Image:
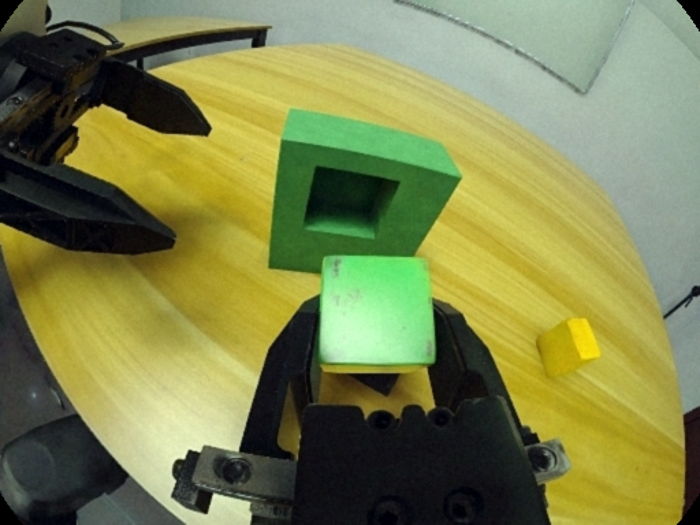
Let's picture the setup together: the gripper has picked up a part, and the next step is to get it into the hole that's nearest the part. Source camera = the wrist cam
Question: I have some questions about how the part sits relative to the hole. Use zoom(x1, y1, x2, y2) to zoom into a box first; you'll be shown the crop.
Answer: zoom(230, 40, 580, 390)
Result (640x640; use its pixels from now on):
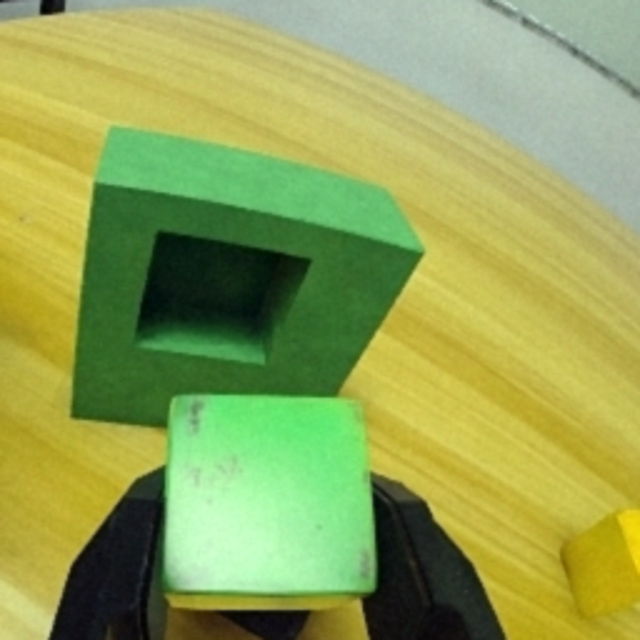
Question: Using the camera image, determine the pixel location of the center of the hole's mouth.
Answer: x=217, y=304
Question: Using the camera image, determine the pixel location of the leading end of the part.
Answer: x=259, y=432
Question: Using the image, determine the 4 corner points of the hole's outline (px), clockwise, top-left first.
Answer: x=157, y=229, x=313, y=259, x=265, y=364, x=132, y=346
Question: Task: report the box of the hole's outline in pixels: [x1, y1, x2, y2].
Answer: [132, 229, 313, 364]
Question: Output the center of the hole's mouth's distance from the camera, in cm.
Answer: 15.7 cm
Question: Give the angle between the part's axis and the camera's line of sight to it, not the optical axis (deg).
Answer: 67.2 degrees
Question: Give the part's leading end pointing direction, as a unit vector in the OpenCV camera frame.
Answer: [0.02, -0.90, 0.43]
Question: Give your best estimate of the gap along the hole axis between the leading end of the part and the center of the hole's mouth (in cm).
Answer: 4.80 cm
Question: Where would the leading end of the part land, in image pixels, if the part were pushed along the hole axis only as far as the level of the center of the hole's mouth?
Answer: x=241, y=299
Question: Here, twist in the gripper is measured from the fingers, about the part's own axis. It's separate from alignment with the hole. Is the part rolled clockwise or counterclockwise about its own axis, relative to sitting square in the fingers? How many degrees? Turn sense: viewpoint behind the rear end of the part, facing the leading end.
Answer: Clockwise, 0.5 degrees
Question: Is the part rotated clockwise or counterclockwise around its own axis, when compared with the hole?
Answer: Counterclockwise
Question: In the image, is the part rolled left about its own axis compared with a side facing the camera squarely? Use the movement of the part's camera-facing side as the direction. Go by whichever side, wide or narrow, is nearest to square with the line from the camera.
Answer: No
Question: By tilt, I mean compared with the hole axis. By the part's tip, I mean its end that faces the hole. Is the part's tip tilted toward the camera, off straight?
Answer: Yes.
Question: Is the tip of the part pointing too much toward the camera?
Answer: Yes
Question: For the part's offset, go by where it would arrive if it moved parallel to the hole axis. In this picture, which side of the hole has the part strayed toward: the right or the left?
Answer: It has strayed toward the right.
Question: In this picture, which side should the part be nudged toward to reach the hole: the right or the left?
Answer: It should be nudged toward the left.
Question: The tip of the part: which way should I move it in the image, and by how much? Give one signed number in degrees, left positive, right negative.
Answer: 5.9°
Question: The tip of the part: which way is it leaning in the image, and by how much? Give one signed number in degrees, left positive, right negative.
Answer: -5.9°
